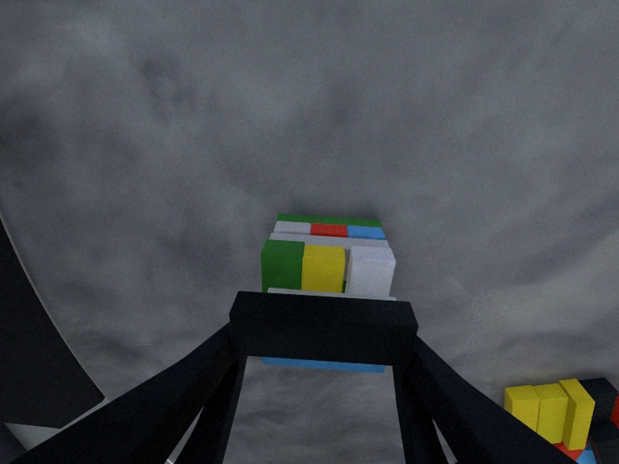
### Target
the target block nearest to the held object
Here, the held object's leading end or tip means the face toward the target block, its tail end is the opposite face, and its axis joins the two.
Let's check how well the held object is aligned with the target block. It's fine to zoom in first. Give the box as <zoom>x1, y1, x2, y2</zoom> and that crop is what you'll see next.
<zoom>200, 150, 490, 440</zoom>
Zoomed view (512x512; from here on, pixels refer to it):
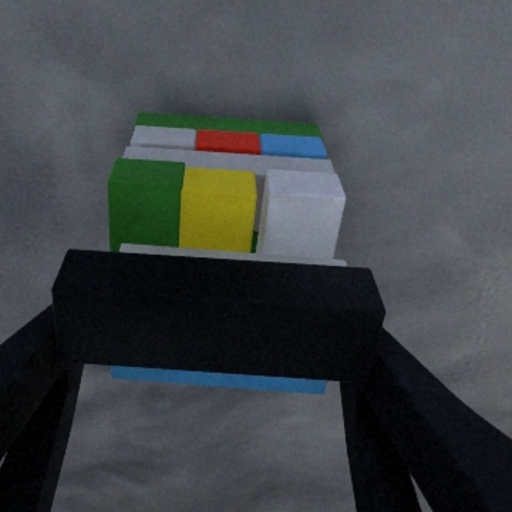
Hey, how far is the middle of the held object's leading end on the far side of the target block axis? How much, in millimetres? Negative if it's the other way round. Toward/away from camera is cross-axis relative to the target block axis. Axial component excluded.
-3.0
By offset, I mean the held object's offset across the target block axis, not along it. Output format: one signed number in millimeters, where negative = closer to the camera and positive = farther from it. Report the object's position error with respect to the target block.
-3.0
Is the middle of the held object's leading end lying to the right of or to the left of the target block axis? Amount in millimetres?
0.1 mm left
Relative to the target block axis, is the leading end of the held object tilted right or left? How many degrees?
0°
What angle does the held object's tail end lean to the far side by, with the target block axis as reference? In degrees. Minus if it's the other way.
0
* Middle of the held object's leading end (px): (215, 293)
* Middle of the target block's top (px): (217, 221)
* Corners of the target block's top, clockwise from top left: (180, 188), (259, 193), (251, 253), (177, 248)
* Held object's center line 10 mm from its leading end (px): (214, 338)
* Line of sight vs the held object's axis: 43°
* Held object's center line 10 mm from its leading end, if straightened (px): (214, 337)
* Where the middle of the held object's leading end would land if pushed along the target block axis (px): (216, 210)
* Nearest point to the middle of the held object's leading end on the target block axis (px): (215, 306)
